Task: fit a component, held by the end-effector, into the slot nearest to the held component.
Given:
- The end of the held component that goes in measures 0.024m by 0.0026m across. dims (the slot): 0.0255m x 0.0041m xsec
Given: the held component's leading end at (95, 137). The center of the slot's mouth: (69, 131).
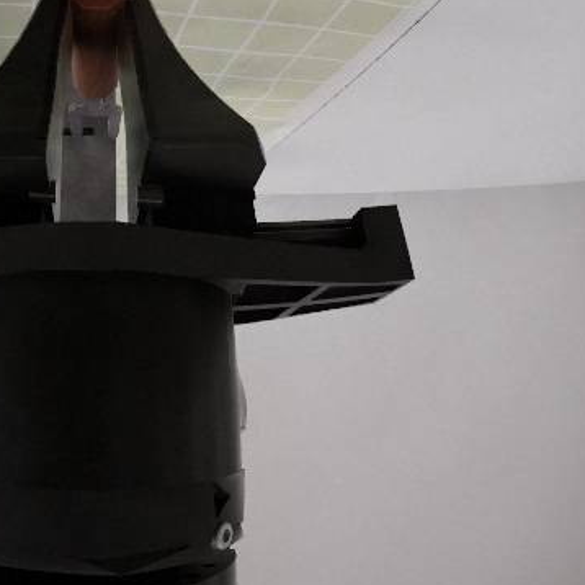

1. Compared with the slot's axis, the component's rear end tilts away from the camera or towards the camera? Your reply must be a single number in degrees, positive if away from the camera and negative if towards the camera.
-1.0

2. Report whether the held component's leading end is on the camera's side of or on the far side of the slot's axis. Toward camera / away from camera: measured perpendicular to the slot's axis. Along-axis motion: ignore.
camera's side

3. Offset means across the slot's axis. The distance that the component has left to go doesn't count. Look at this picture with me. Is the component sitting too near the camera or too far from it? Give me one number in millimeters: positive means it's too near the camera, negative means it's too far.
+5 mm

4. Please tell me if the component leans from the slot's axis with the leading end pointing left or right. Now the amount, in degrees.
1.1 degrees left

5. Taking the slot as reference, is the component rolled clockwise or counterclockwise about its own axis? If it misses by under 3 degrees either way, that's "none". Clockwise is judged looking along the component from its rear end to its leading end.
none

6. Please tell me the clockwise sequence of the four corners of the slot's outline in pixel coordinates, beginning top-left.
(46, 128), (93, 127), (93, 135), (45, 135)

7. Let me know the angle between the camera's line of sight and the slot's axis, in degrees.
19.9

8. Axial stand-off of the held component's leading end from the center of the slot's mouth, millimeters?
Unclear from this far: about 0 to 14 mm. A closer look would help.

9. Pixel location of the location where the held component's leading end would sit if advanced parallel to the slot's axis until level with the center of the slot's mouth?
(95, 138)

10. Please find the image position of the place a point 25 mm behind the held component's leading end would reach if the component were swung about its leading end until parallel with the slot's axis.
(94, 120)

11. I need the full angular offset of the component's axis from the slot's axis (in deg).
1.5
